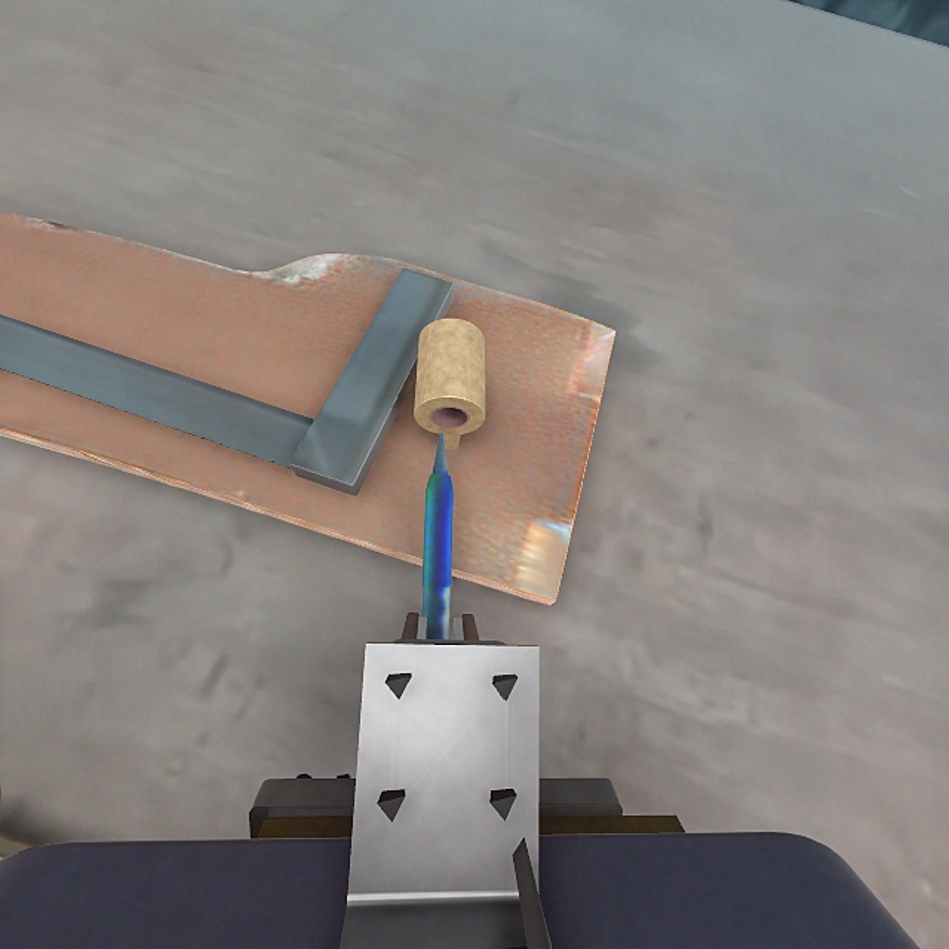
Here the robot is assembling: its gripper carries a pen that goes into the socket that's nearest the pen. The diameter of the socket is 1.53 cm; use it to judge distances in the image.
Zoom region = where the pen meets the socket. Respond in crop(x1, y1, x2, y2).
crop(350, 370, 510, 530)
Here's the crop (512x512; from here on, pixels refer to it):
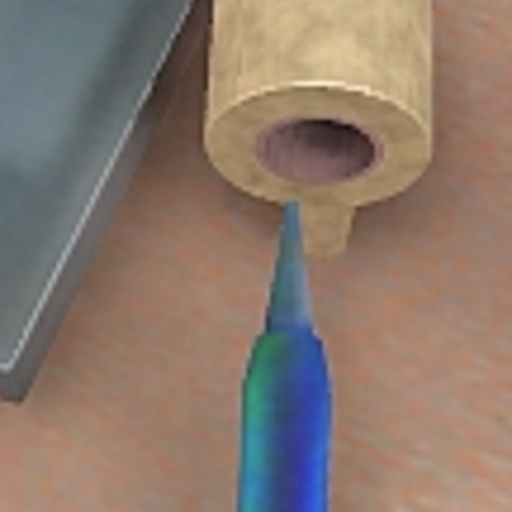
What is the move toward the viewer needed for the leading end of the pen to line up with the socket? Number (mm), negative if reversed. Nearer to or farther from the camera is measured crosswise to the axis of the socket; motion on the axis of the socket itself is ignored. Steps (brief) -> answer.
Leading end at (292, 202), socket at (319, 151)
Gap along the axis ≈ 10.0 mm
Pushed straight in, it lands at (294, 137)
Its miss has a component of 12.9 px toward the viewer
Scale that way ≈ 4.05 px/mm
Offset = 12.9 / 4.05 = 3.2 mm
So: -3.2
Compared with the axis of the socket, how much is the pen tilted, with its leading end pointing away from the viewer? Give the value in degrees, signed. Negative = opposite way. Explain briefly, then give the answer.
If it were straight, the pen would be seen about 60° from end-on
It's seen about 72° from end-on
Its back end leans 72 - 60 = 12° away from the viewer, so its leading end points toward the viewer
So: -12
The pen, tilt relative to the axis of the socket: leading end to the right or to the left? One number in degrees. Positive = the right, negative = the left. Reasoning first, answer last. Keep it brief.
Leading end at (292, 202)
30 mm back along its center line: (285, 429)
If it were straight, that would be at (284, 415)
The difference has a component of 1.4 px to the right
At about 8.03 px/mm, that's 1.4 / 8.03 = 0.2 mm
Its back end leans asin(0.2 / 30) = 0° that way
So: 0
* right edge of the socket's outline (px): (376, 153)
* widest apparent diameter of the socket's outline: 114 px
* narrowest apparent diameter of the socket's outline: 61 px
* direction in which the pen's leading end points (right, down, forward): [0.01, -0.97, 0.23]
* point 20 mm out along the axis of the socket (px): (315, 282)
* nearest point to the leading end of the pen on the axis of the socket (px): (317, 215)
